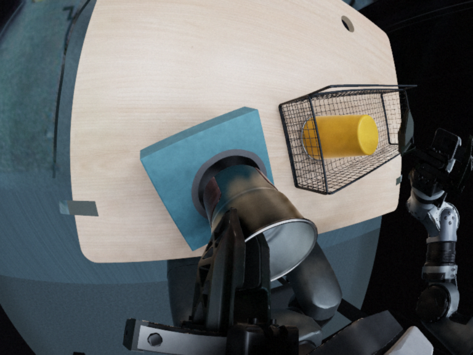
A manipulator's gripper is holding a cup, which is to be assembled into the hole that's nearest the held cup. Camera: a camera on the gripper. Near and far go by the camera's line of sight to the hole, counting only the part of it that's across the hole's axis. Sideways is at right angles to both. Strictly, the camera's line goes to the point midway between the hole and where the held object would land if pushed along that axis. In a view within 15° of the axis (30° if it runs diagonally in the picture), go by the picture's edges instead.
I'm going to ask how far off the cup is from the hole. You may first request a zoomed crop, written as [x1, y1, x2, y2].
[140, 120, 330, 310]
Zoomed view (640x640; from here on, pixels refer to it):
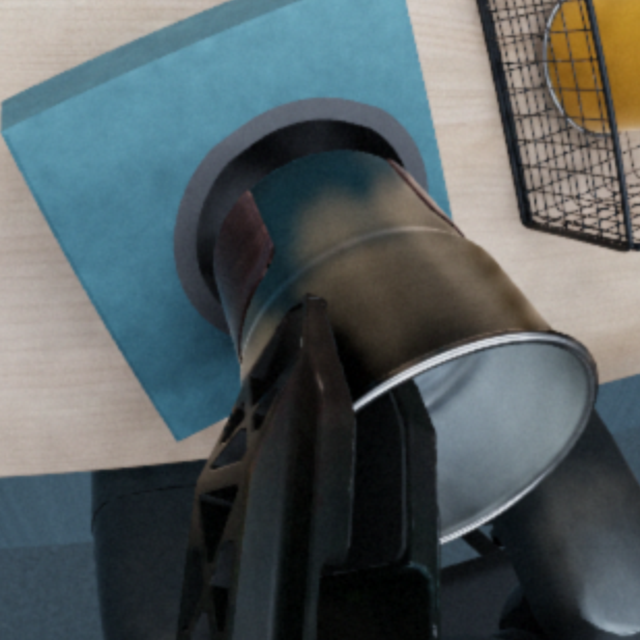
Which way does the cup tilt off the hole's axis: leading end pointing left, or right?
right
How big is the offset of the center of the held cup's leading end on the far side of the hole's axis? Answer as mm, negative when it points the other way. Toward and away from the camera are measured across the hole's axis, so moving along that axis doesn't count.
-0.6
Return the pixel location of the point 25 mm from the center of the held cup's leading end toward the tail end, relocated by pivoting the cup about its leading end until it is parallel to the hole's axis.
(359, 284)
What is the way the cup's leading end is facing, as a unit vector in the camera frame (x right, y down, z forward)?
[-0.33, -0.52, 0.79]
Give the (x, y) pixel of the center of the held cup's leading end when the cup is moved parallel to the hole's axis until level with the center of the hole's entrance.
(307, 228)
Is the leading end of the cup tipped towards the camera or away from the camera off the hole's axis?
towards
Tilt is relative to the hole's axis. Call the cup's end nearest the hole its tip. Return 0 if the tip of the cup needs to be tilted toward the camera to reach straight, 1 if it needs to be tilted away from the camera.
1
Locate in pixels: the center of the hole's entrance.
(309, 229)
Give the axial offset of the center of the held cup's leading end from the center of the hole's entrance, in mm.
10.0
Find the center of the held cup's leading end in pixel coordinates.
(321, 243)
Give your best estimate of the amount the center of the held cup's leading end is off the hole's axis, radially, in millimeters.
0.7
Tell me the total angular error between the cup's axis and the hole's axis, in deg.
10
